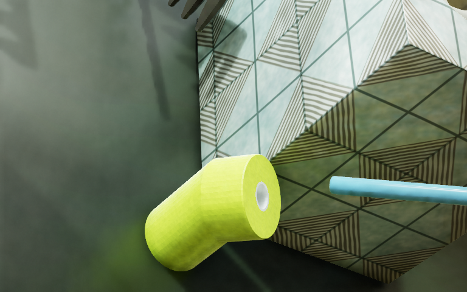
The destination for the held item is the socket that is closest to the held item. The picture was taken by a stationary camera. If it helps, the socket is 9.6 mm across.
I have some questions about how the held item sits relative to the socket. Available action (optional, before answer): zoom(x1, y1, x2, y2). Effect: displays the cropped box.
zoom(230, 72, 450, 292)
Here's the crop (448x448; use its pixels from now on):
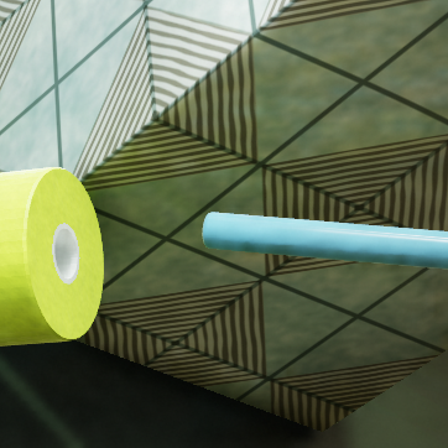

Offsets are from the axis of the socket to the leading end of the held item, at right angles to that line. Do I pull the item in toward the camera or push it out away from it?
Pull it in toward the camera, 2 mm.

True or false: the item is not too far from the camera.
False

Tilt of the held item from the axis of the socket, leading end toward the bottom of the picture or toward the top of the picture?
Up

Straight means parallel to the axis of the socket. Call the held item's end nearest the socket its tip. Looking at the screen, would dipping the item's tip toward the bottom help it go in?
Yes

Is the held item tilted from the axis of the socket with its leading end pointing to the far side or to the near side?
Near side

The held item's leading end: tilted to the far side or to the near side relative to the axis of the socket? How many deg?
9° to the near side

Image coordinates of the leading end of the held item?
[205, 229]

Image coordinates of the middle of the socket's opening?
[66, 253]

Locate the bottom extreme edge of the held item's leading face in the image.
[204, 248]

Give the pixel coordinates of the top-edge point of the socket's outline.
[63, 228]

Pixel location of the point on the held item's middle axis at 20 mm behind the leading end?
[311, 239]

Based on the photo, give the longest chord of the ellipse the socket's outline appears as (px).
51

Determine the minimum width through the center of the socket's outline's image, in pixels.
22

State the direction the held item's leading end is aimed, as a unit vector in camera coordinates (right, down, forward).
[-0.94, -0.07, 0.32]

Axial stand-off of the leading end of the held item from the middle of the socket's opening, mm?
28 mm

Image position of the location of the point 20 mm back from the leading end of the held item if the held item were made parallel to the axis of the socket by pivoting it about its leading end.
[306, 220]

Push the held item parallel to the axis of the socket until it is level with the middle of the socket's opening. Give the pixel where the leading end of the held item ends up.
[70, 242]

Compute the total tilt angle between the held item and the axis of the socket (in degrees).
13
